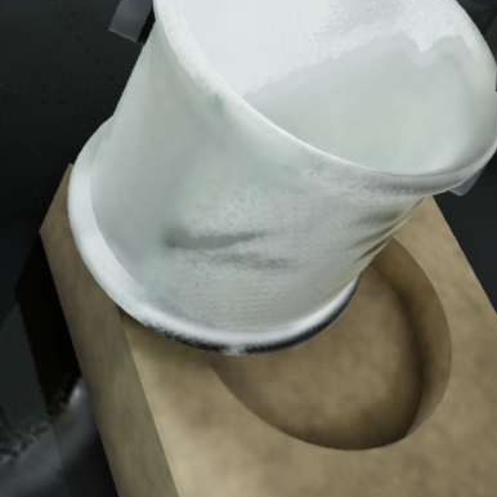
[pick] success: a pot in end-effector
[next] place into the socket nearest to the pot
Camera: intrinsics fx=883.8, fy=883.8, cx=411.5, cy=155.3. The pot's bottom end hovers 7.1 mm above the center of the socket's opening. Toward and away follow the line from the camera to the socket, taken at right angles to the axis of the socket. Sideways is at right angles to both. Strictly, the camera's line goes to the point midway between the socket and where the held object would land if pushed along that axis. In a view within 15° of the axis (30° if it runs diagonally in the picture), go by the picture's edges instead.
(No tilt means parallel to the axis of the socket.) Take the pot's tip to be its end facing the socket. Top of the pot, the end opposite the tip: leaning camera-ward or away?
Camera-ward
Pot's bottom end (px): (222, 222)
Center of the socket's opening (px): (328, 310)
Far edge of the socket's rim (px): (382, 227)
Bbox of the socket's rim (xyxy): [188, 194, 451, 450]
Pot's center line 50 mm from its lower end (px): (323, 71)
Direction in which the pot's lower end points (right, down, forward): [-0.50, 0.59, 0.63]
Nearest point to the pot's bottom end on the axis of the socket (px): (343, 294)
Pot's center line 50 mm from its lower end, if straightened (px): (326, 66)
